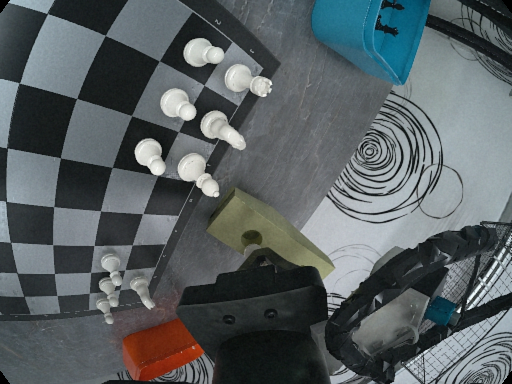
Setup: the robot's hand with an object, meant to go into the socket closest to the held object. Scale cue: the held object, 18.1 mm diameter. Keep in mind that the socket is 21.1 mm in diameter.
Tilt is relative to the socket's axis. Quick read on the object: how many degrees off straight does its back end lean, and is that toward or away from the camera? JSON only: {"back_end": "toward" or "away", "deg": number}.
{"back_end": "toward", "deg": 8}
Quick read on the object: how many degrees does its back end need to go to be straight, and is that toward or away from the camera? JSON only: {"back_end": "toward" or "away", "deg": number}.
{"back_end": "away", "deg": 8}
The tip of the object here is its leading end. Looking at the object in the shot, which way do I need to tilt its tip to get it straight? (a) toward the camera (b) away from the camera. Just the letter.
a
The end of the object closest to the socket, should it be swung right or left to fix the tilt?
It should be swung right.
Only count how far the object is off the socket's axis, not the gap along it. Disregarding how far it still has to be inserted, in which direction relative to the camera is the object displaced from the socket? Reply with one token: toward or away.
away
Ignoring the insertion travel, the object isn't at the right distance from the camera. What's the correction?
Bring it closer to the camera.
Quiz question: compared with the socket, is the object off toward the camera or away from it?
Away from it
